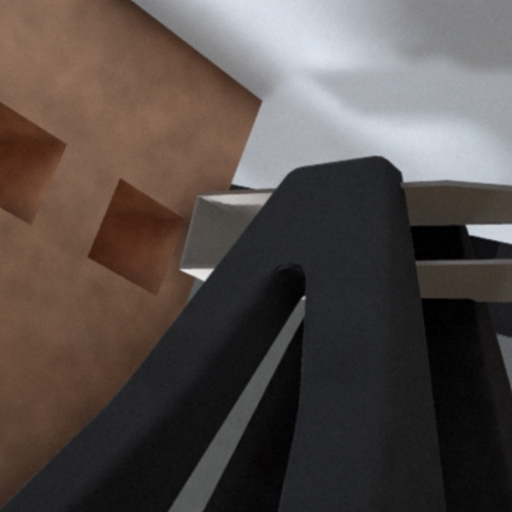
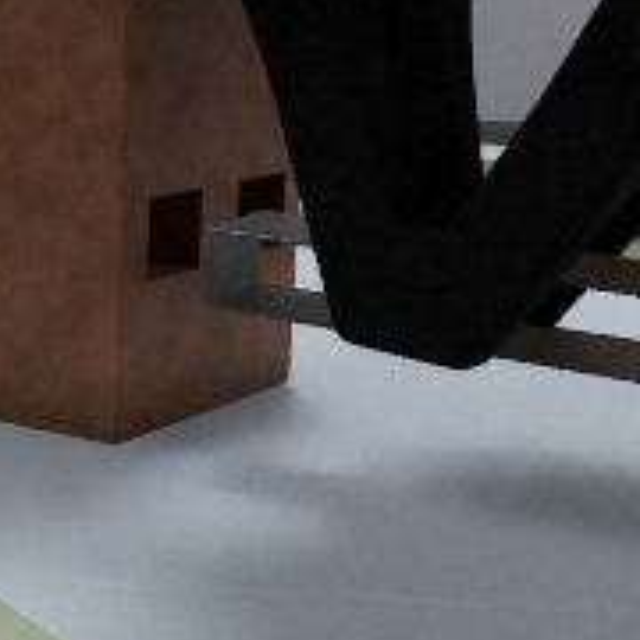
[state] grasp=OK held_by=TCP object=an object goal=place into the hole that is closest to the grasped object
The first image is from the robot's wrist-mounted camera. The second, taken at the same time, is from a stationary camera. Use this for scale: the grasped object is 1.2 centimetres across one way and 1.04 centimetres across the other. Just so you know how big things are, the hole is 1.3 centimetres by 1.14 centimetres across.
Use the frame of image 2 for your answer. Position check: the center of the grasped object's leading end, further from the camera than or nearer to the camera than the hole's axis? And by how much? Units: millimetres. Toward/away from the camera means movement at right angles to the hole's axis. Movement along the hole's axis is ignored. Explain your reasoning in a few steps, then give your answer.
Image 2: leading end at (231, 257), hole at (175, 234)
Image 1: leading end at (219, 246), hole at (138, 237)
Let g be the gap along the axis, d the offset away from image 2's camera, and s the offset downward in image 2
s ≈ 2.6 mm
In image 2 it looks 6.8 mm out along the axis: 0.87 g + 0.49 d = 6.8
In image 1 it looks 10.6 mm out along the axis: 0.62 g - 0.68 d + 0.4 s = 10.6
Solving: g = 10.4 mm, d = -4.6 mm
=> nearer, 4.6 mm
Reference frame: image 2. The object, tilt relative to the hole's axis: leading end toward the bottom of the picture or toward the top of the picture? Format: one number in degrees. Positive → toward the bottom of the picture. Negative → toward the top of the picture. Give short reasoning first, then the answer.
Leading end at (231, 257)
30 mm back along its center line: (504, 298)
If it were straight, that would be at (506, 278)
The difference has a component of 20.7 px toward the bottom of the picture
At about 9.1 px/mm, that's 20.7 / 9.1 = 2.3 mm
Its back end leans asin(2.3 / 30) = 4° that way, so its leading end points toward the top of the picture
=> -4
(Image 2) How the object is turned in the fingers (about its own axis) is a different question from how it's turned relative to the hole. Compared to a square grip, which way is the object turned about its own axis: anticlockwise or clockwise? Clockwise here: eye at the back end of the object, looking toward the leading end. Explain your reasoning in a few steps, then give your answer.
Across its leading end, its midline runs from (228, 296) to (234, 218)
Square in the fingers, that would run from (225, 296) to (237, 218)
So it's rolled about 7° anticlockwise
=> anticlockwise
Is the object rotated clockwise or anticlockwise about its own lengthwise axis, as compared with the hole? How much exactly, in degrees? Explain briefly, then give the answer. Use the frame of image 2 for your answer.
Across its leading end, its midline runs from (228, 296) to (234, 218)
Matched to the hole, that would run from (226, 296) to (236, 218)
So it's rolled about 5° anticlockwise
=> anticlockwise, 5 degrees
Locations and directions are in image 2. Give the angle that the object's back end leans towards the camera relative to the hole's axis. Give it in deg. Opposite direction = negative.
-1
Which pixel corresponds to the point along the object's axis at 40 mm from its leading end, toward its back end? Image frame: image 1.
(482, 242)
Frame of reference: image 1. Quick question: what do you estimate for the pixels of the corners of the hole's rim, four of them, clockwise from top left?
(120, 177), (186, 220), (156, 296), (87, 257)
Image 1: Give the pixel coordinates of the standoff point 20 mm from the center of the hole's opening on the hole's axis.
(240, 247)
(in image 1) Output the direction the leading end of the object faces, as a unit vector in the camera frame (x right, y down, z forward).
[-0.69, 0.09, 0.72]
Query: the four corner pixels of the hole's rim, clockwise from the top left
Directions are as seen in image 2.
(149, 198), (202, 188), (199, 268), (146, 282)
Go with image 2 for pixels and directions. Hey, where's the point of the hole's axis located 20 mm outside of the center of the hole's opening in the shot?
(330, 244)
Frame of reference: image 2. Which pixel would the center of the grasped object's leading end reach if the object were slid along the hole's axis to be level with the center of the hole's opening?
(154, 252)
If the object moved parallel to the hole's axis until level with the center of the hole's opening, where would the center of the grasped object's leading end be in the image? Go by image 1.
(168, 241)
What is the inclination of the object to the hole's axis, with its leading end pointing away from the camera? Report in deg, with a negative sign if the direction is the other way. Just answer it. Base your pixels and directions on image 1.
-1
